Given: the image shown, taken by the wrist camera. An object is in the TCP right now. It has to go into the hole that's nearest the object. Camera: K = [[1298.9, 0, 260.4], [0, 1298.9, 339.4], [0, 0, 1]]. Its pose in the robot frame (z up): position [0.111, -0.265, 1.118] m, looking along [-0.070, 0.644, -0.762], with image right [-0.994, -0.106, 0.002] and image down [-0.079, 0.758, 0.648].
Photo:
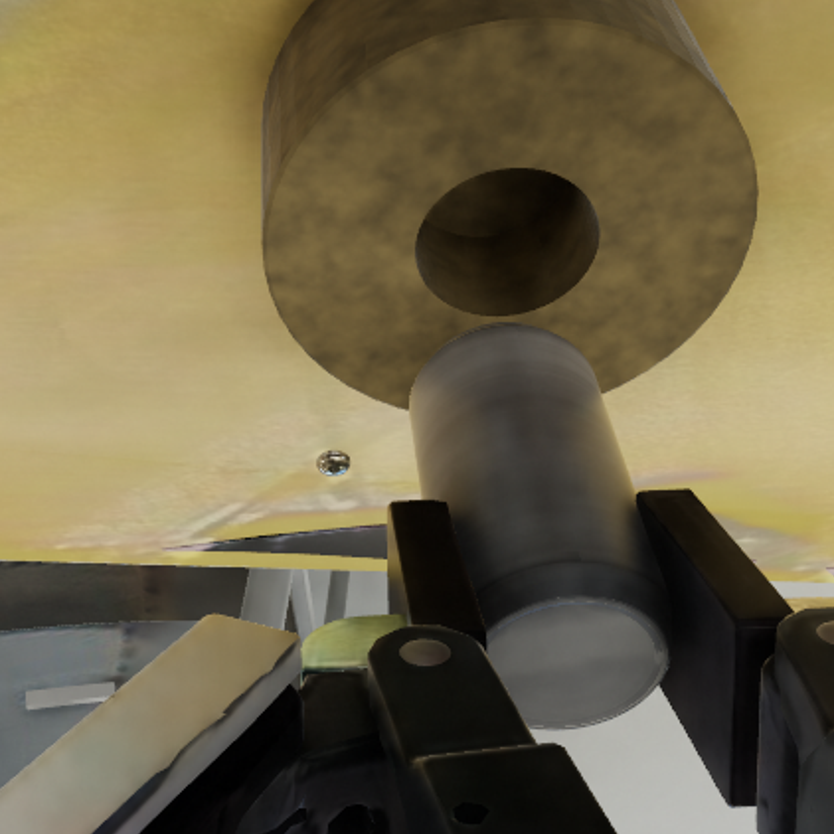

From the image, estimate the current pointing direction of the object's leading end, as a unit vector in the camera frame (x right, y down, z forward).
[0.00, -0.58, 0.81]
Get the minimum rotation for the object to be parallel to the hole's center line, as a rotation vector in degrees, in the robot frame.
[-5, -1, 0]
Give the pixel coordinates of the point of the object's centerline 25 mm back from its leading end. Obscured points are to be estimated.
[526, 499]
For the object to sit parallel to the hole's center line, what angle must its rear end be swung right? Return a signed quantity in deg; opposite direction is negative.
-1
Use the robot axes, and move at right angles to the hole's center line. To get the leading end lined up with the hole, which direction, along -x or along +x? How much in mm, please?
1.5 mm -x
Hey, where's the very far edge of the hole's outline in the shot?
[521, 313]
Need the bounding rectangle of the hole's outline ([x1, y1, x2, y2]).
[415, 168, 599, 316]
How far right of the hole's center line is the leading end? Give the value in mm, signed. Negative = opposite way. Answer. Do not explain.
-5.9
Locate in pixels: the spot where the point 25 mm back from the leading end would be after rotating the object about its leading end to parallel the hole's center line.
[524, 510]
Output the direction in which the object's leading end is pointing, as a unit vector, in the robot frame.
[-0.01, 0.08, -1.00]
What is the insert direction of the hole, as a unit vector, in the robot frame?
[0.00, 0.00, -1.00]
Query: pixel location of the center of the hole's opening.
[506, 245]
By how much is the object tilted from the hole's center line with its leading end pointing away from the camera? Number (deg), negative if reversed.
5
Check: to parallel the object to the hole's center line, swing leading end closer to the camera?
Yes
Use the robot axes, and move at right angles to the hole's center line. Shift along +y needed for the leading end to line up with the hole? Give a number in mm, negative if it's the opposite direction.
-11.9
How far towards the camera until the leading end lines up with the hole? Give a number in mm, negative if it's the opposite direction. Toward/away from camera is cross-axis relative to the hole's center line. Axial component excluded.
10.5
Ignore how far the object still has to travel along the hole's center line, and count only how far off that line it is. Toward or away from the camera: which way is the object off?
Away from the camera
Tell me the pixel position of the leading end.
[498, 386]
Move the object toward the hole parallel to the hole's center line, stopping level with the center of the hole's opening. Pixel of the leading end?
[481, 303]
